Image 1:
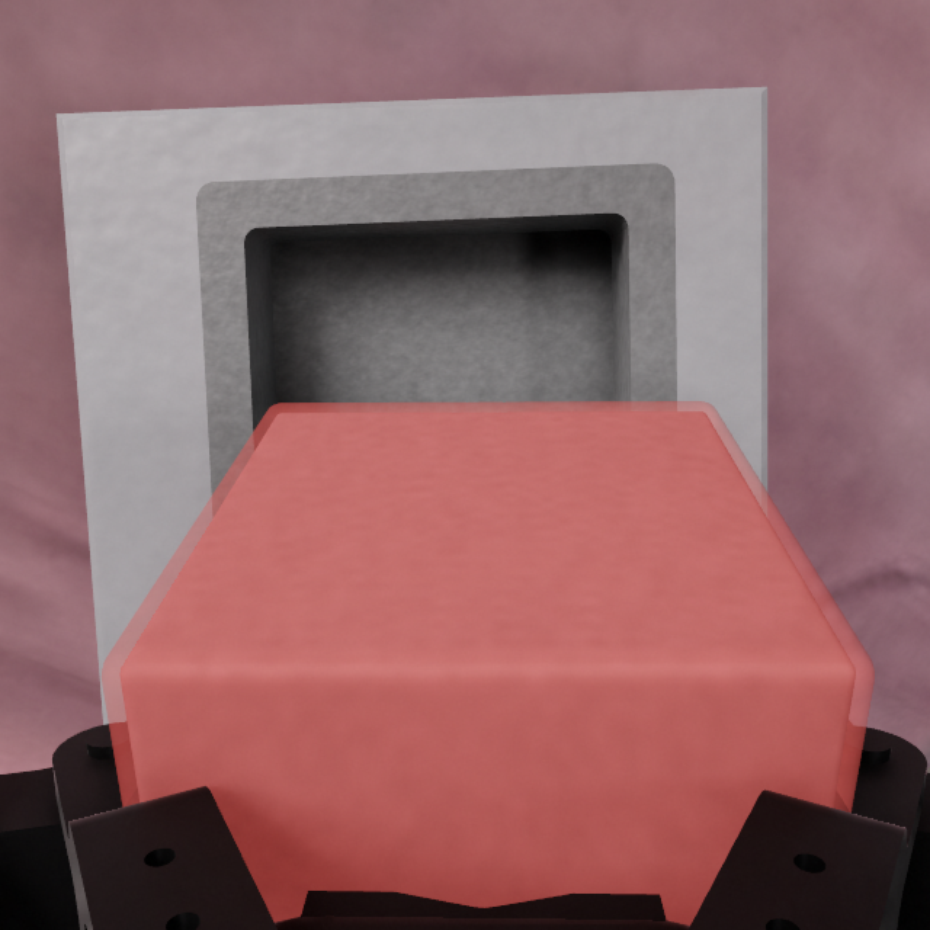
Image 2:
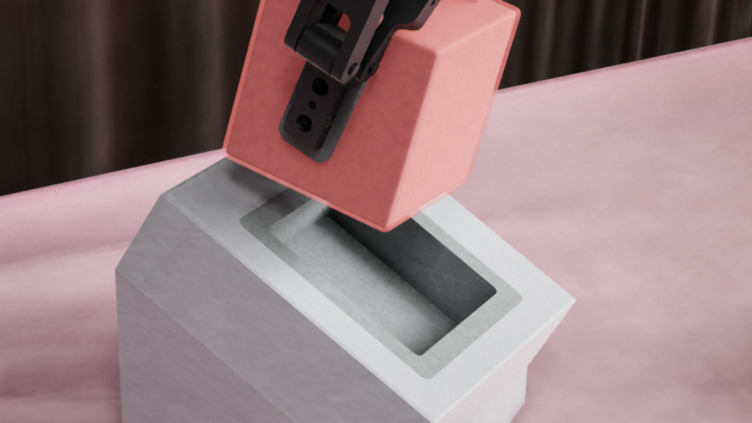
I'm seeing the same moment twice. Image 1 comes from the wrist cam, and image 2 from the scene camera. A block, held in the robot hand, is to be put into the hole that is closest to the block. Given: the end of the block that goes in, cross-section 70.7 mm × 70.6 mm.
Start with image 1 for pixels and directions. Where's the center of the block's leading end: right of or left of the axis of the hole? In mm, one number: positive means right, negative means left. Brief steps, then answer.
Leading end at (488, 595), hole at (440, 414)
Gap along the axis ≈ 24.3 mm
Pushed straight in, it lands at (487, 564)
Its miss has a component of 46.7 px right
Scale that way ≈ 5.21 px/mm
Offset = 46.7 / 5.21 = 9.0 mm
=> 9.0
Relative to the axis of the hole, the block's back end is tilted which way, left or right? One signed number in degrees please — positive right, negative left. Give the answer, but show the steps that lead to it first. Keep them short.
Leading end at (488, 595)
50 mm back along its center line: (487, 806)
If it were straight, that would be at (493, 698)
The difference has a component of 5.7 px left
At about 8.35 px/mm, that's 5.7 / 8.35 = 0.7 mm
Its back end leans asin(0.7 / 50) = 1° that way, so its leading end points right
=> -1
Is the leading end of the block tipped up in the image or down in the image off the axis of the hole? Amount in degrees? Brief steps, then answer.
Leading end at (488, 595)
50 mm back along its center line: (487, 806)
If it were straight, that would be at (493, 698)
The difference has a component of 115.8 px down in the image
At about 8.02 px/mm, that's 115.8 / 8.02 = 14.4 mm
Its back end leans asin(14.4 / 50) = 17° that way, so its leading end points up in the image
=> up, 17°
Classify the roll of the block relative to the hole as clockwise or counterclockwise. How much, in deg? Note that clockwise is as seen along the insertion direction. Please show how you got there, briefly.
Across its leading end, its midline runs from (282, 594) to (697, 596)
Matched to the hole, that would run from (283, 599) to (697, 590)
So it's rolled about 2° clockwise
=> clockwise, 2°
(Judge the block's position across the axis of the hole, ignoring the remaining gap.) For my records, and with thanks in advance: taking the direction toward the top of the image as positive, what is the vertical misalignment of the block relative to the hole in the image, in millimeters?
-29.1 mm
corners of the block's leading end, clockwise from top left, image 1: (264, 398), (716, 398), (680, 763), (298, 759)
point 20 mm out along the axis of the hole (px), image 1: (436, 421)
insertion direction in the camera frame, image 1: [0.01, -0.11, 0.99]
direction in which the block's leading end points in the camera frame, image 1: [0.03, -0.39, 0.92]
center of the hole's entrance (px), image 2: (386, 260)
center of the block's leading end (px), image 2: (347, 169)
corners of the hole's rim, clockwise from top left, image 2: (265, 228), (355, 171), (500, 291), (418, 357)
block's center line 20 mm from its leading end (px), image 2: (361, 120)
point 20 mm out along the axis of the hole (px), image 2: (412, 222)
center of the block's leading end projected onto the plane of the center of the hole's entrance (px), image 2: (316, 217)
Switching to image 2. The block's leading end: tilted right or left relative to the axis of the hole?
right
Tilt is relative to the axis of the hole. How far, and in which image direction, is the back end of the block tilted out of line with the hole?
16° to the left
